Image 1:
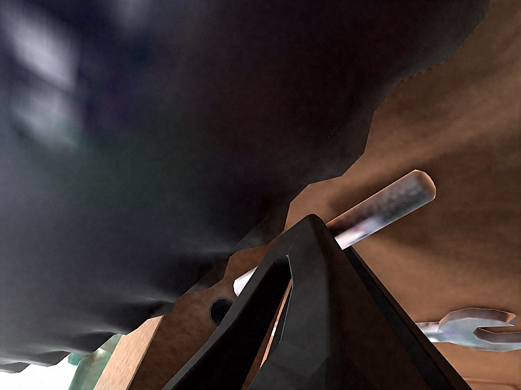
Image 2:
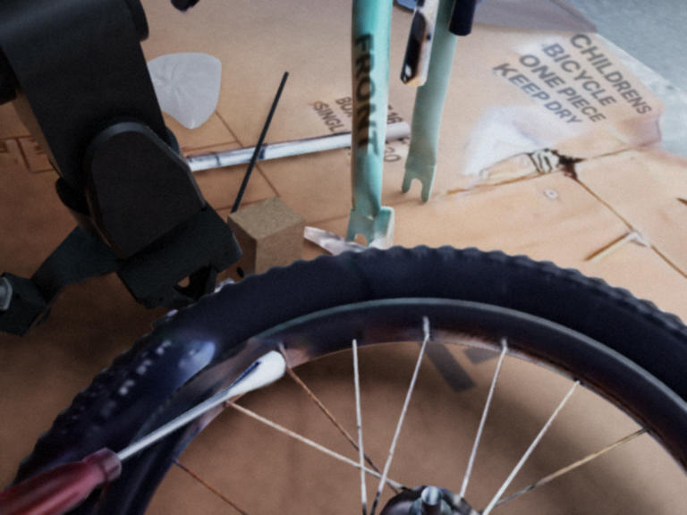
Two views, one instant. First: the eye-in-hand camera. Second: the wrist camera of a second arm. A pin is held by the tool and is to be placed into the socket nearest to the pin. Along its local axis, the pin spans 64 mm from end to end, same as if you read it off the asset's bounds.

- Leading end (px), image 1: (241, 290)
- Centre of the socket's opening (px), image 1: (223, 312)
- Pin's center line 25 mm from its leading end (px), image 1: (300, 256)
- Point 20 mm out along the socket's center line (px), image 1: (256, 300)
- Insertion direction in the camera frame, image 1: [-0.49, 0.36, 0.79]
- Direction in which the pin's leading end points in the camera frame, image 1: [-0.64, 0.48, 0.61]
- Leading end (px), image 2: (233, 281)
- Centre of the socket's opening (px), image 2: (240, 272)
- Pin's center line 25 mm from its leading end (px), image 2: (202, 299)
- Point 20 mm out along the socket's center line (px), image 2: (216, 283)
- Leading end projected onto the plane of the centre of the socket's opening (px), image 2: (239, 278)
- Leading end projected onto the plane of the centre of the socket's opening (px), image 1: (233, 294)
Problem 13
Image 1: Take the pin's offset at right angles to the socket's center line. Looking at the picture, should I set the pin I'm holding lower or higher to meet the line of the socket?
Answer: lower
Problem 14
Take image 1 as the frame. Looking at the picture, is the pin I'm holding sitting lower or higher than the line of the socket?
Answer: higher
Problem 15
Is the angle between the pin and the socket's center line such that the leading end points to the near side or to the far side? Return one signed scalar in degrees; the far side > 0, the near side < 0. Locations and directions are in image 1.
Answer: -14
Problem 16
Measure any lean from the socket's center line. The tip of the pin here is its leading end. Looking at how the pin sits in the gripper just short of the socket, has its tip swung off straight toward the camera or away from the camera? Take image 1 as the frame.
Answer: Its tip has swung 14° toward the camera.
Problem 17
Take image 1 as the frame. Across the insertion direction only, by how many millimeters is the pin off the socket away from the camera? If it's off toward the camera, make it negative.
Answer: +5.2 mm
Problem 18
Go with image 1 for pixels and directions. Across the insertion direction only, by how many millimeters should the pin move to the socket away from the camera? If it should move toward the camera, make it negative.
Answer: -5.2 mm
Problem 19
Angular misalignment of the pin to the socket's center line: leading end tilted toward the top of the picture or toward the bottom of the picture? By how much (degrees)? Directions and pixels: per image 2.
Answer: Up, 5 degrees
